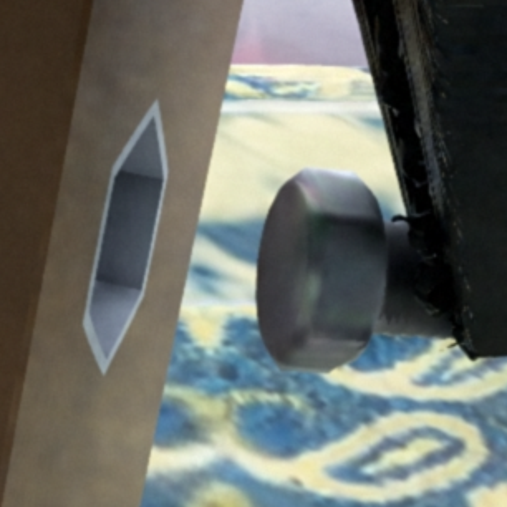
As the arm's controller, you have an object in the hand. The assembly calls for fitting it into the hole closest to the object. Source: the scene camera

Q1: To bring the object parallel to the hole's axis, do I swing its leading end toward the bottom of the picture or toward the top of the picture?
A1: up
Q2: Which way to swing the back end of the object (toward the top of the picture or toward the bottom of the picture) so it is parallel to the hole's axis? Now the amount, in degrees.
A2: down, 7°
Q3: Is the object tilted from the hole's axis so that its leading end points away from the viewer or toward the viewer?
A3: toward
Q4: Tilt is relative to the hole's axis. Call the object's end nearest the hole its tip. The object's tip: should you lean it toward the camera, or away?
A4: away
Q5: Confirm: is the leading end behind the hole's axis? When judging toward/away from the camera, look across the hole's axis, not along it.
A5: no
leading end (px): [279, 269]
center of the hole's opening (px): [129, 240]
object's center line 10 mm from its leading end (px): [369, 276]
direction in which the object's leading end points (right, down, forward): [-0.99, -0.07, -0.15]
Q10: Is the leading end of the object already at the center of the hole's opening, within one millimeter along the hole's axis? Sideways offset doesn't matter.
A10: no
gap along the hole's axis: 16.8 mm
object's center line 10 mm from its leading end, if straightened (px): [374, 289]
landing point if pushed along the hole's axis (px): [127, 236]
